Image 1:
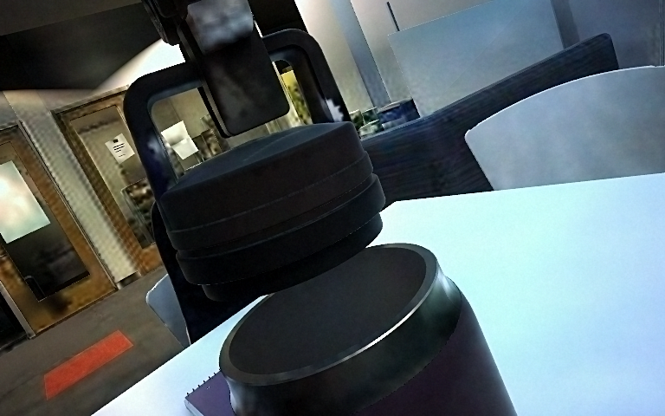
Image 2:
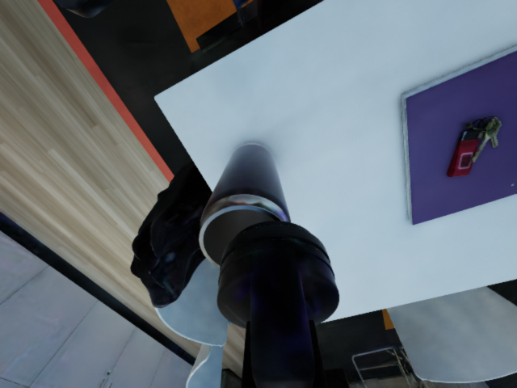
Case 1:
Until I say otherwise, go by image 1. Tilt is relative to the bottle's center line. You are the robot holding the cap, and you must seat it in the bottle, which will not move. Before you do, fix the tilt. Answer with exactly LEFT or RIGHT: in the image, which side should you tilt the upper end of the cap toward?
LEFT

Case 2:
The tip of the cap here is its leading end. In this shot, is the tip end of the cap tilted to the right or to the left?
It's tilted to the left.

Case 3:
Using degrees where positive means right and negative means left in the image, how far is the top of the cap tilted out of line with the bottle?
4°

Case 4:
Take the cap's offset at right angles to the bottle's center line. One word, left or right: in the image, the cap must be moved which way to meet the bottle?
right

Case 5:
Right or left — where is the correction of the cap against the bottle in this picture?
Right

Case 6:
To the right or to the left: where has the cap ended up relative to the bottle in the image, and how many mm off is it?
To the left, 2 mm

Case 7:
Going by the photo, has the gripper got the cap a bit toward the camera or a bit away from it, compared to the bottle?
A bit away from the camera, 23 mm.

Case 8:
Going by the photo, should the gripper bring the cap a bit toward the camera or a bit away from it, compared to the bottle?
A bit toward the camera, 23 mm.
